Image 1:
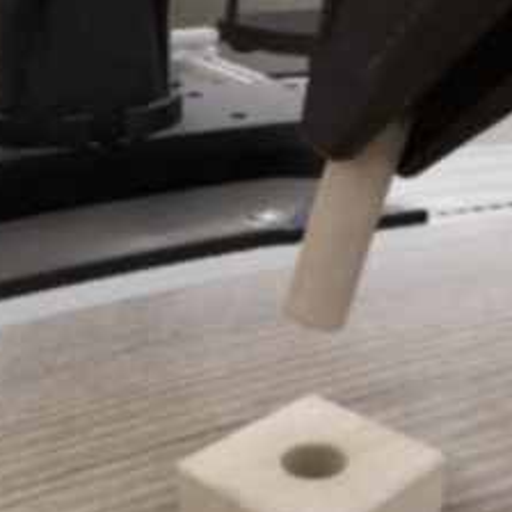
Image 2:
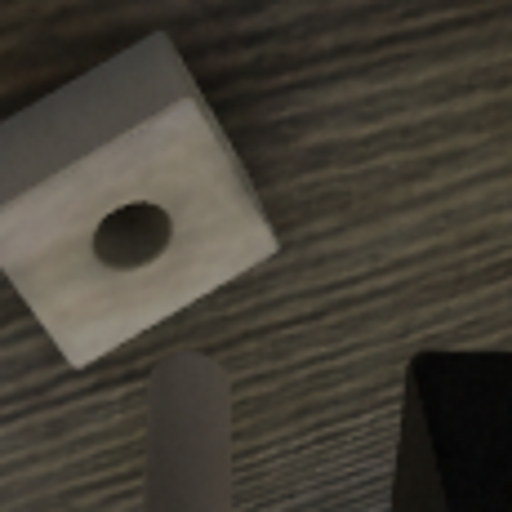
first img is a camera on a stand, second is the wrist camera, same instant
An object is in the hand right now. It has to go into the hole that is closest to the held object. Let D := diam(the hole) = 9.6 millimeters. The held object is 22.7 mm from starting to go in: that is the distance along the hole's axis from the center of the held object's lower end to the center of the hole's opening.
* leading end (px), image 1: [312, 319]
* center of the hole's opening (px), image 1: [313, 458]
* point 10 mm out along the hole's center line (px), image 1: [315, 399]
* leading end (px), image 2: [189, 379]
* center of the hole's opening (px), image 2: [133, 238]
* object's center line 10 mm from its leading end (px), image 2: [187, 459]
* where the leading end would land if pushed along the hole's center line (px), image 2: [140, 235]
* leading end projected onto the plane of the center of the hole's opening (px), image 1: [309, 460]
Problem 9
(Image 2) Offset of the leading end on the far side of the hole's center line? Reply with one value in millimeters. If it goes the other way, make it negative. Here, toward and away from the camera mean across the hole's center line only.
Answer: -0.1
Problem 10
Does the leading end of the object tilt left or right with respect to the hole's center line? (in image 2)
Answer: right
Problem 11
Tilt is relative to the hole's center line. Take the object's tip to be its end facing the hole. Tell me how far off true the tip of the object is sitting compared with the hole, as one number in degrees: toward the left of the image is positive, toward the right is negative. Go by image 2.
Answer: -16°
